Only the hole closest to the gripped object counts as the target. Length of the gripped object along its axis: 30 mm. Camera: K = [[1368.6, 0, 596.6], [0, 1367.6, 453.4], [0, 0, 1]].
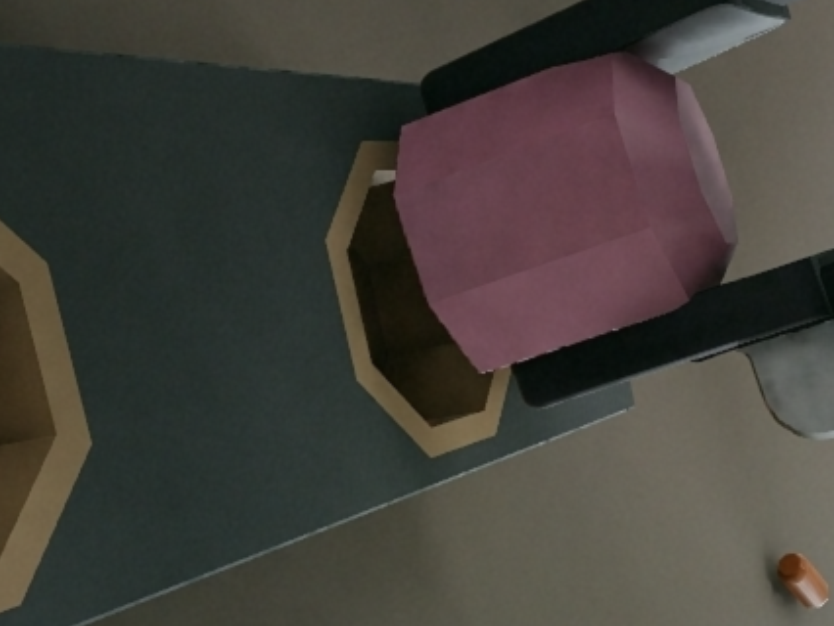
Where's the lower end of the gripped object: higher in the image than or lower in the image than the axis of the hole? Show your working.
Leading end at (458, 251), hole at (432, 295)
Gap along the axis ≈ 5.9 mm
Pushed straight in, it lands at (415, 261)
Its miss has a component of 37.3 px toward the top of the picture
Scale that way ≈ 8.74 px/mm
Offset = 37.3 / 8.74 = 4.3 mm
So: higher

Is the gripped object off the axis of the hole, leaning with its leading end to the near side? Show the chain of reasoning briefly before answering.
If it were straight, the gripped object would be seen about 59° from end-on
It's seen about 70° from end-on
Its back end leans 70 - 59 = 11° to the far side, so its leading end points to the near side
So: yes

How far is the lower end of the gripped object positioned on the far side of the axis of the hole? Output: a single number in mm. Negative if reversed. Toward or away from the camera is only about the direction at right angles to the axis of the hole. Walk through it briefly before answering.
Leading end at (458, 251), hole at (432, 295)
Gap along the axis ≈ 5.9 mm
Pushed straight in, it lands at (415, 261)
Its miss has a component of 8.5 px to the near side
Scale that way ≈ 4.67 px/mm
Offset = 8.5 / 4.67 = 1.8 mm
So: -1.8

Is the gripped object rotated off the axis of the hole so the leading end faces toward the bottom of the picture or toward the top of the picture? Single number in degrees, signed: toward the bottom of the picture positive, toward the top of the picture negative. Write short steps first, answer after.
Leading end at (458, 251)
30 mm back along its center line: (707, 162)
If it were straight, that would be at (702, 194)
The difference has a component of 31.5 px toward the top of the picture
At about 9.69 px/mm, that's 31.5 / 9.69 = 3.3 mm
Its back end leans asin(3.3 / 30) = 6° that way, so its leading end points toward the bottom of the picture
So: 6
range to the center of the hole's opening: 16.2 cm
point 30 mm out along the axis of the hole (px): (665, 244)
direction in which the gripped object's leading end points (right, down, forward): [-0.92, 0.27, 0.30]
